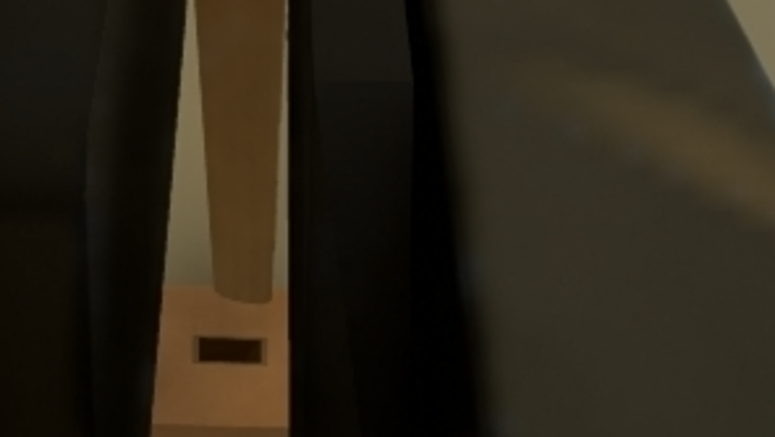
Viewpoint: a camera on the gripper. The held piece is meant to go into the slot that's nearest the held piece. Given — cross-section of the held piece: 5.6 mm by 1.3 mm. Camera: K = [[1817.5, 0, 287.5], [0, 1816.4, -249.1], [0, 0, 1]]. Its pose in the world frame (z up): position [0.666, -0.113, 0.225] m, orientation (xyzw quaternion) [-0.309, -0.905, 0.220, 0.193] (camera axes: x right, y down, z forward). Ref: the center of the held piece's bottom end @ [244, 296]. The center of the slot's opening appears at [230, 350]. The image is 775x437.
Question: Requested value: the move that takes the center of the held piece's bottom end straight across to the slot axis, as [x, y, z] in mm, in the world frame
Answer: [-2.1, 1.7, 0.0]

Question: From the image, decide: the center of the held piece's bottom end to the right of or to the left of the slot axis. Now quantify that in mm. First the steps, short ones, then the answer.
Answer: Bottom at [244, 296], slot at [230, 350]
Gap along the axis ≈ 21.5 mm
Pushed straight in, it lands at [205, 350]
Its miss has a component of 25.0 px left
Scale that way ≈ 9.21 px/mm
Offset = 25.0 / 9.21 = 2.7 mm
Final answer: 2.7 mm left

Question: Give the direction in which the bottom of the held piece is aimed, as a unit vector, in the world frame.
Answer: [-0.16, 0.11, -0.98]

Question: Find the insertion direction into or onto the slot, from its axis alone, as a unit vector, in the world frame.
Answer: [0.00, 0.00, -1.00]

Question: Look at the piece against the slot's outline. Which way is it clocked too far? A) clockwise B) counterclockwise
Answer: A

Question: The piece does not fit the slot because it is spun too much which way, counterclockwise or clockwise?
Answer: clockwise

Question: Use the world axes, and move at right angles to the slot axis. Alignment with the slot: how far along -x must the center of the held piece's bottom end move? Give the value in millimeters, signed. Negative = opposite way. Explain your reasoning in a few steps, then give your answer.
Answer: Move right ≈ 2.7 mm, along [-0.75, 0.66, 0.00]
Move toward the bottom of the picture ≈ -0.1 mm, along [0.66, 0.75, 0.00]
x: 2.7 × -0.75 + -0.1 × 0.66 = -2.1 mm
Final answer: +2.1

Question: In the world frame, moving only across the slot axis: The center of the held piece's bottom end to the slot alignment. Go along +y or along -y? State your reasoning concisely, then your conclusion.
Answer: Move right ≈ 2.7 mm, along [-0.75, 0.66, 0.00]
Move toward the bottom of the picture ≈ -0.1 mm, along [0.66, 0.75, 0.00]
y: 2.7 × 0.66 + -0.1 × 0.75 = 1.7 mm
Final answer: +y

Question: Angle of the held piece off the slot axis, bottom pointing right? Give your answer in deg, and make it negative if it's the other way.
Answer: +11

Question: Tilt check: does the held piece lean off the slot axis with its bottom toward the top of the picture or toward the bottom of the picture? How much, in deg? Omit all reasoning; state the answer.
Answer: 1° up

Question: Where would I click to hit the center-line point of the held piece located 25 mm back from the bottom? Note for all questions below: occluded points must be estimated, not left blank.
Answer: [243, 222]

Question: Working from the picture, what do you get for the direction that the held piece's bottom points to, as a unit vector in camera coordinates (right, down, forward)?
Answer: [-0.02, 0.51, 0.86]

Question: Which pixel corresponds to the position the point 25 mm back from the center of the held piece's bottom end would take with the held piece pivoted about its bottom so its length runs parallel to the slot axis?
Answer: [300, 217]
